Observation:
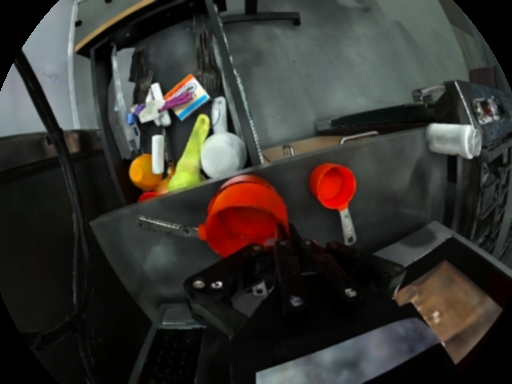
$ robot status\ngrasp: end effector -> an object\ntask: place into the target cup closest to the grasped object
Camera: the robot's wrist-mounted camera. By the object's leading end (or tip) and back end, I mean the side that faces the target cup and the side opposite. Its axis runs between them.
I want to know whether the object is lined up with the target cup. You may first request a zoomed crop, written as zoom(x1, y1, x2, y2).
zoom(150, 100, 340, 290)
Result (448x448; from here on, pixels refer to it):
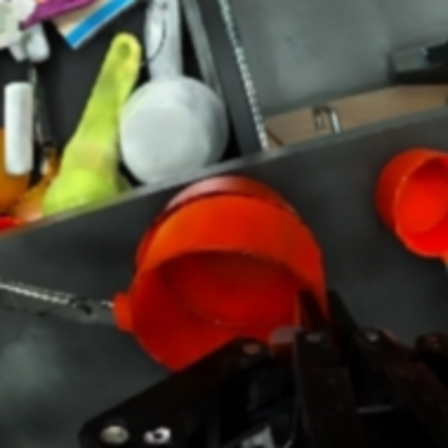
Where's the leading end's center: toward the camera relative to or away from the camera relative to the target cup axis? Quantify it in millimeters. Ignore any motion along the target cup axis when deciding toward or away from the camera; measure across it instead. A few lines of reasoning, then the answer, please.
Leading end at [235, 267], target cup at [228, 284]
Gap along the axis ≈ 15.6 mm
Pushed straight in, it lands at [235, 254]
Its miss has a component of 30.3 px toward the camera
Scale that way ≈ 2.04 px/mm
Offset = 30.3 / 2.04 = 14.9 mm
Final answer: Toward, 14.9 mm
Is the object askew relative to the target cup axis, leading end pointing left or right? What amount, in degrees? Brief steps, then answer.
Leading end at [235, 267]
30 mm back along its center line: [227, 319]
If it were straight, that would be at [236, 299]
The difference has a component of 10.0 px left
At about 2.8 px/mm, that's 10.0 / 2.8 = 3.6 mm
Its back end leans asin(3.6 / 30) = 7° that way, so its leading end points right
Final answer: Right, 7 degrees
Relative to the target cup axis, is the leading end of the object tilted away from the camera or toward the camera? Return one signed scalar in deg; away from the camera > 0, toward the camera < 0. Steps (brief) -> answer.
If it were straight, the object would be seen about 22° from end-on
It's seen about 40° from end-on
Its back end leans 40 - 22 = 18° away from the camera, so its leading end points toward the camera
Final answer: -18
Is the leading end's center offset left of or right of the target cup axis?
Right
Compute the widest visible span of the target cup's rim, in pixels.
180 px
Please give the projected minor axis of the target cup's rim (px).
164 px
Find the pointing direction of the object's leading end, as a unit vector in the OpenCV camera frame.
[0.08, -0.55, 0.83]
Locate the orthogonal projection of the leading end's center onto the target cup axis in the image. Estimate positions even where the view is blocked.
[228, 299]
